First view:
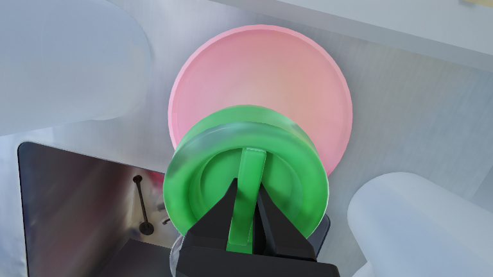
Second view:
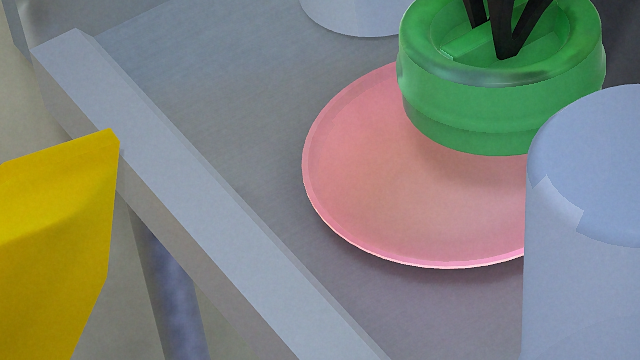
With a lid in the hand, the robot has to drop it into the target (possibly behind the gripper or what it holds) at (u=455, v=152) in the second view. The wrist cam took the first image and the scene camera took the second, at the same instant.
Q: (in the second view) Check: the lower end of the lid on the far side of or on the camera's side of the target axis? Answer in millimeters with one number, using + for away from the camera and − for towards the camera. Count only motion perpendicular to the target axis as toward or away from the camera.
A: 18.2
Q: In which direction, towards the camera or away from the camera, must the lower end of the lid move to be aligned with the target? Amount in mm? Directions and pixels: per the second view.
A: 18.2 mm towards
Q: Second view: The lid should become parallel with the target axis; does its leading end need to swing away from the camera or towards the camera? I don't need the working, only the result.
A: Away
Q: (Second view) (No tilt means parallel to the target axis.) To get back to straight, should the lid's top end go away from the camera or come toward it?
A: Toward
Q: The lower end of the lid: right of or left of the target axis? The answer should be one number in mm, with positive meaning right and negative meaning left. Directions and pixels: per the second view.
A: 31.2
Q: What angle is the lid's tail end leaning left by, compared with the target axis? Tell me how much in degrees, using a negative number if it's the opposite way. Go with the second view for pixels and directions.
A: -1
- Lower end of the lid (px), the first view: (246, 167)
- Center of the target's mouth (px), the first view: (257, 126)
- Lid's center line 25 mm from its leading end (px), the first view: (246, 180)
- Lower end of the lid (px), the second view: (501, 94)
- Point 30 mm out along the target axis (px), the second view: (452, 117)
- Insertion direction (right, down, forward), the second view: [0.10, 0.71, 0.70]
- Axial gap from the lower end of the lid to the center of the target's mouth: 30.1 mm
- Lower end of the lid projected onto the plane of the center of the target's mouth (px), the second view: (502, 129)
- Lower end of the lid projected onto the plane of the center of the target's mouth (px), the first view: (247, 156)
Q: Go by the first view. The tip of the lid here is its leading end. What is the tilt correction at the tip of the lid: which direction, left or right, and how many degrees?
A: Right, 3°
